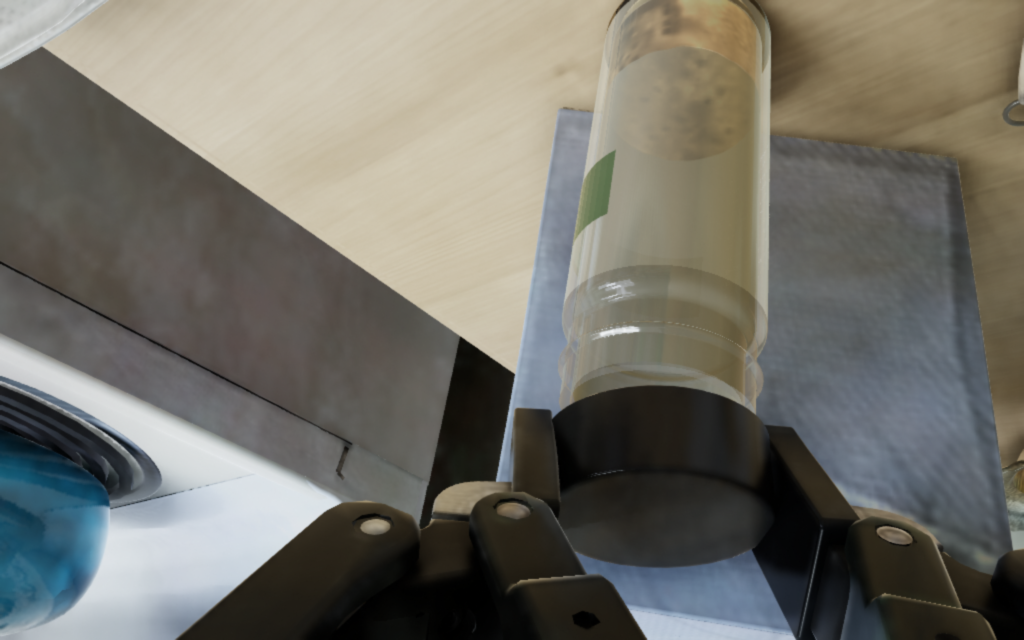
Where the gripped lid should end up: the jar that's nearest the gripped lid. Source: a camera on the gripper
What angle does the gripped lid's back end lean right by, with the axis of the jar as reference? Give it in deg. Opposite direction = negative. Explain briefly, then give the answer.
Leading end at (653, 445)
10 mm back along its center line: (655, 494)
If it were straight, that would be at (649, 495)
The difference has a component of 5.3 px right
At about 5.66 px/mm, that's 5.3 / 5.66 = 0.9 mm
Its back end leans asin(0.9 / 10) = 5° that way, so its leading end points left
Final answer: 5
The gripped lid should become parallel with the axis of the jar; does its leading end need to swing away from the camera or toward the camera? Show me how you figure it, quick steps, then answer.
If it were straight, the gripped lid would be seen about 66° from end-on
It's seen about 61° from end-on
Its back end leans 66 - 61 = 5° toward the camera, so its leading end points away from the camera
Final answer: Toward
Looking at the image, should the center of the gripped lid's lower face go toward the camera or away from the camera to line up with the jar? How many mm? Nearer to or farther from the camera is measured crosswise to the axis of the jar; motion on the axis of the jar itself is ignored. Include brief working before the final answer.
Leading end at (653, 445), jar at (655, 413)
Gap along the axis ≈ 5.6 mm
Pushed straight on, it lands at (656, 417)
Its miss has a component of 4.7 px away from the camera
Scale that way ≈ 2.36 px/mm
Offset = 4.7 / 2.36 = 2.0 mm
Final answer: Toward, 2.0 mm
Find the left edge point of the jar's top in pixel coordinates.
(558, 404)
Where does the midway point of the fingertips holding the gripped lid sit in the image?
(644, 461)
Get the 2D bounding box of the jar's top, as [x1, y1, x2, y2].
[559, 364, 755, 453]
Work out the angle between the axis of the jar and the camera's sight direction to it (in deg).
64°
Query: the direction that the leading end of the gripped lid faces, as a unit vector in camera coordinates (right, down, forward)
[0.07, -0.79, 0.60]
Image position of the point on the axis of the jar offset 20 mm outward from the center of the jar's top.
(647, 515)
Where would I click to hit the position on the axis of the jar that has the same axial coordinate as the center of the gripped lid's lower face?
(653, 440)
